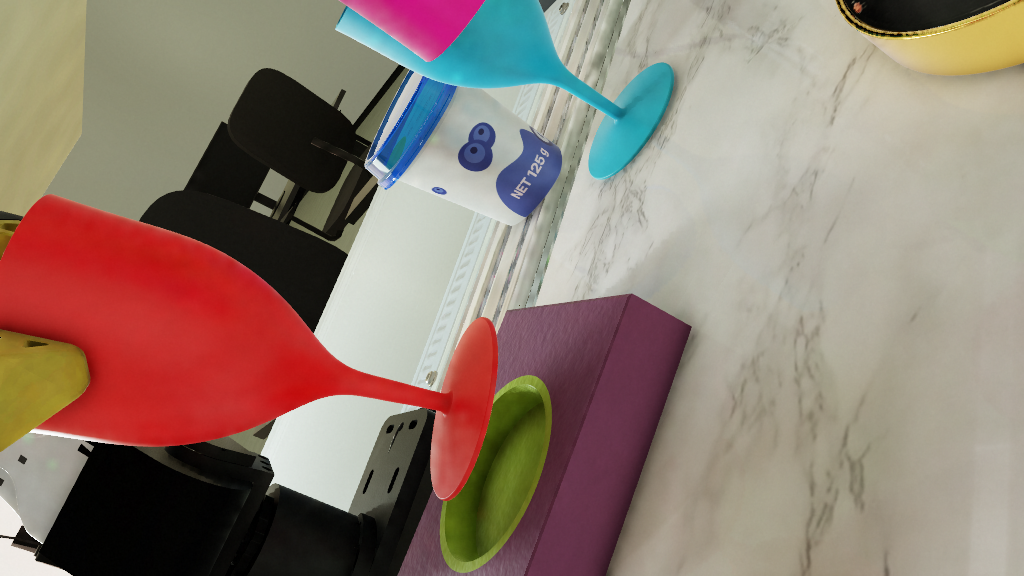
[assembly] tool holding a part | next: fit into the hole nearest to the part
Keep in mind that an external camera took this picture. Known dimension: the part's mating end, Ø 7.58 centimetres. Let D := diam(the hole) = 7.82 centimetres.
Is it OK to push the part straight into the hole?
Not yet. Tilt the part's tail end 11° toward the top of the picture and 5° to the near side, pivoting on its leading end. Shift the part 18.7 mm toward the bottom of the picture and 6.2 mm to the far side. Then push it straight in.

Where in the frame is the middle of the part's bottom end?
(464, 407)

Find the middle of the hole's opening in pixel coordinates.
(492, 469)

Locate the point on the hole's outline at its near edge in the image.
(529, 489)

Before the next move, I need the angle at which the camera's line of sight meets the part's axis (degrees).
74°

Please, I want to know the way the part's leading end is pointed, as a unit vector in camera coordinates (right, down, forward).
[0.92, 0.25, 0.29]

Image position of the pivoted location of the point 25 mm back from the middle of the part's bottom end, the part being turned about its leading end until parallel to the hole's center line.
(411, 383)

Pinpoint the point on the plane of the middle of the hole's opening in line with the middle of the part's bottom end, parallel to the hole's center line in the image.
(515, 430)
